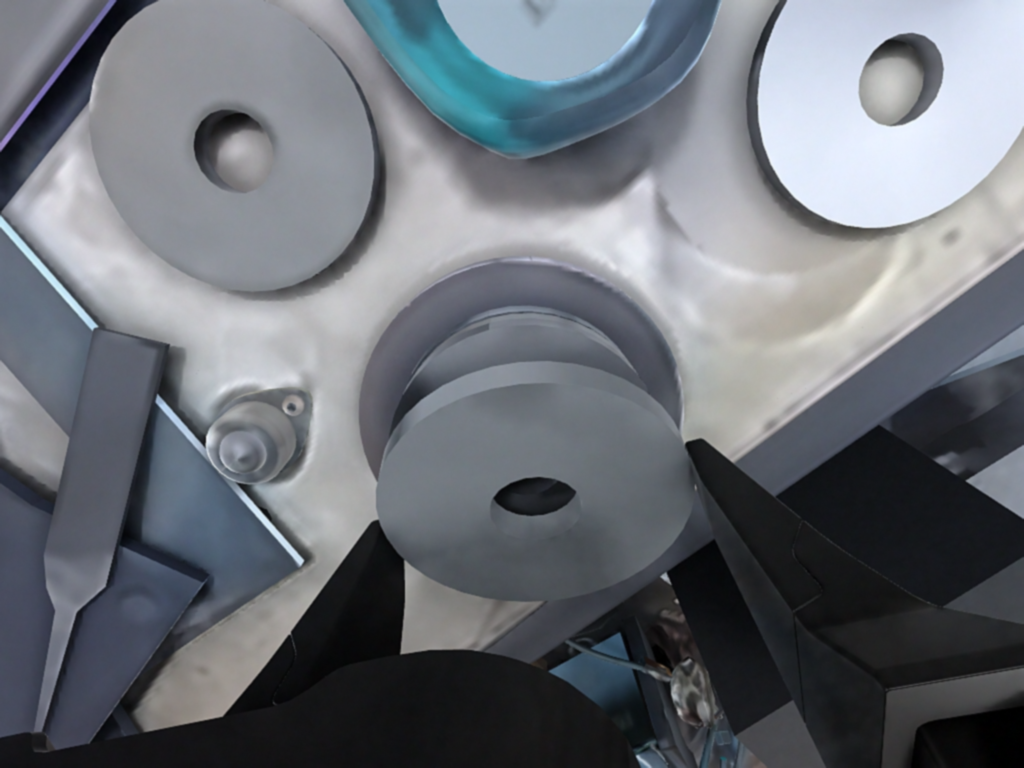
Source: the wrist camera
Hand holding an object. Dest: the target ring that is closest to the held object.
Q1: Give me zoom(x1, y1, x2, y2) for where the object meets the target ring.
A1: zoom(310, 180, 870, 740)
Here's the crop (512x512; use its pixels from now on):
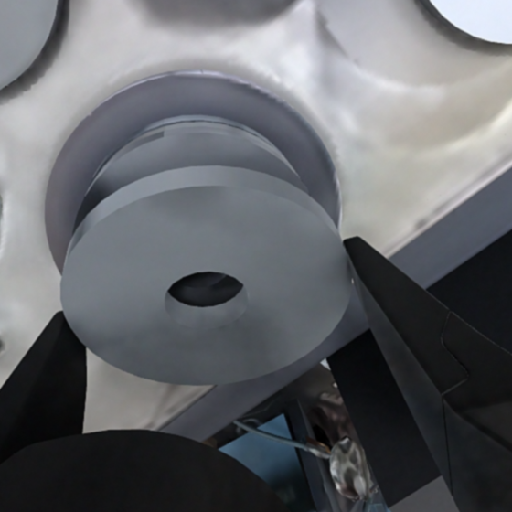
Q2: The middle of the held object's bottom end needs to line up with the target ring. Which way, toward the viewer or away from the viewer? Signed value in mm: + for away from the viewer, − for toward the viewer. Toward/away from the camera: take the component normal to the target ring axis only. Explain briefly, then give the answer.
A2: Leading end at [204, 279], target ring at [197, 255]
Gap along the axis ≈ 15.1 mm
Pushed straight on, it lands at [202, 254]
Its miss has a component of 0.4 px toward the viewer
Scale that way ≈ 3.06 px/mm
Offset = 0.4 / 3.06 = 0.1 mm
Answer: 0.1
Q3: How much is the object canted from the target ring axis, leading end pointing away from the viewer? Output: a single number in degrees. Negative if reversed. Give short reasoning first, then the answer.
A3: Leading end at [204, 279]
10 mm back along its center line: [207, 309]
If it were straight, that would be at [206, 299]
The difference has a component of 10.3 px away from the viewer
At about 3.46 px/mm, that's 10.3 / 3.46 = 3.0 mm
Its back end leans asin(3.0 / 10) = 17° that way, so its leading end points toward the viewer
Answer: -17
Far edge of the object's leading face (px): [212, 363]
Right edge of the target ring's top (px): [324, 243]
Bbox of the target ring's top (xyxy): [71, 131, 322, 360]
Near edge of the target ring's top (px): [186, 131]
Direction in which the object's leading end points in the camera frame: [-0.03, -0.60, 0.80]
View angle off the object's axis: 47°
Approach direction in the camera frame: [-0.01, -0.33, 0.94]
